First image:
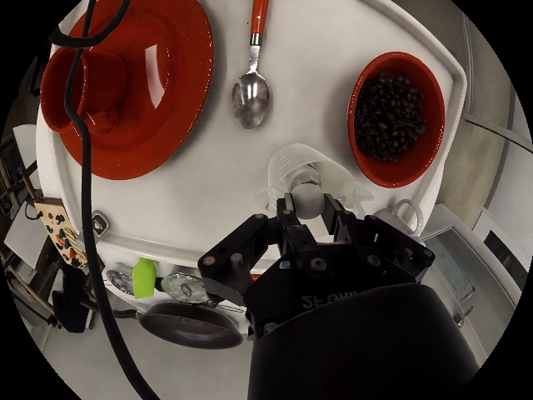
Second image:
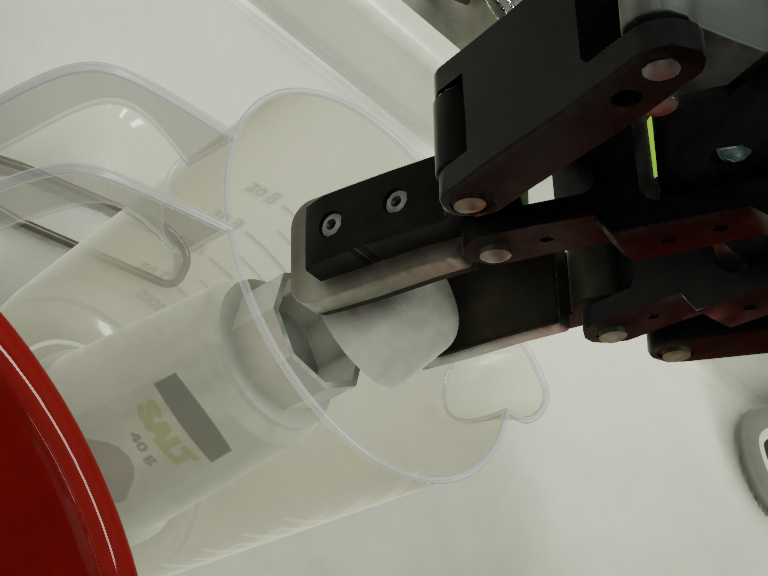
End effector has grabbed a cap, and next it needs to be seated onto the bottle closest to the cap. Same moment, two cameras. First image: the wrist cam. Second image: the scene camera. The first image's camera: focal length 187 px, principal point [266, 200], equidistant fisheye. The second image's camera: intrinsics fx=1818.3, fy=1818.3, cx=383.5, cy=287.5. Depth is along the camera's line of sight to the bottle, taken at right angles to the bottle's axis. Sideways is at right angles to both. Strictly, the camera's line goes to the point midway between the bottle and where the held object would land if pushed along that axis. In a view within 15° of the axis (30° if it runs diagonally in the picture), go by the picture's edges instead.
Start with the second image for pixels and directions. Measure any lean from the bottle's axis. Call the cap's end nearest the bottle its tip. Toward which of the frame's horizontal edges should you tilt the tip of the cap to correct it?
Toward the top edge
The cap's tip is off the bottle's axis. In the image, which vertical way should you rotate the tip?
Up
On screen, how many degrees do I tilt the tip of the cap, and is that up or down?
4°, up
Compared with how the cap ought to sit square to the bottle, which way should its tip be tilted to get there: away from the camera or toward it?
Away from the camera
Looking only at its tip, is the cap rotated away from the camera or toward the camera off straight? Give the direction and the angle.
Toward the camera, 11°
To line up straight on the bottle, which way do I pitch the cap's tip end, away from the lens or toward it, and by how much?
Away from the lens, 11°
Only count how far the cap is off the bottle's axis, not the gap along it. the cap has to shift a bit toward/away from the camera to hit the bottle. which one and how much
toward, 5 mm
